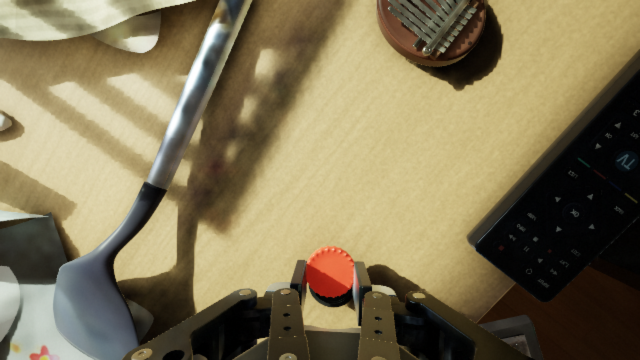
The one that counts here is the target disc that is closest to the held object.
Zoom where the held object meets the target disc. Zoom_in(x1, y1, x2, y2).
zoom_in(280, 200, 420, 340)
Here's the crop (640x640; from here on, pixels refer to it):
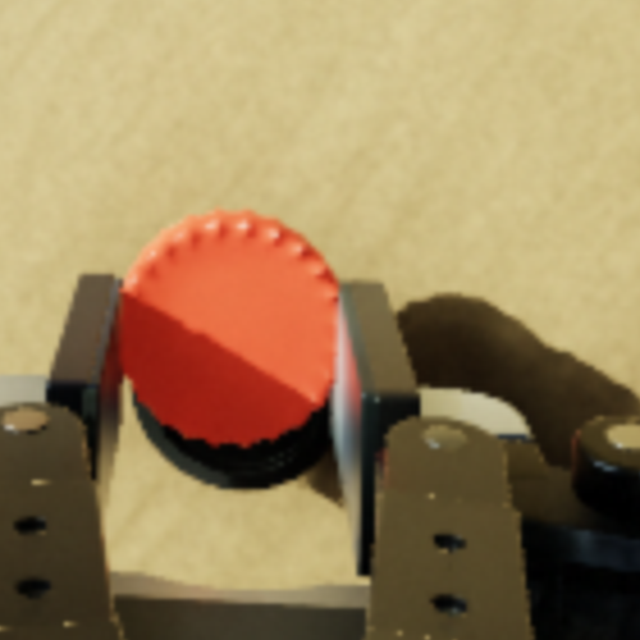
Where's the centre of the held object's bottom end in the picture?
(231, 316)
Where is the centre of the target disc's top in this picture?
(236, 388)
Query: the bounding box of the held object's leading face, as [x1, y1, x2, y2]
[119, 207, 344, 425]
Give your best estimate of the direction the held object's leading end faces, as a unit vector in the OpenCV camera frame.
[0.03, -0.09, 1.00]
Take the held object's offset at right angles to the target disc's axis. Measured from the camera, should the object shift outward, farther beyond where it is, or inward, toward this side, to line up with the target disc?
Outward
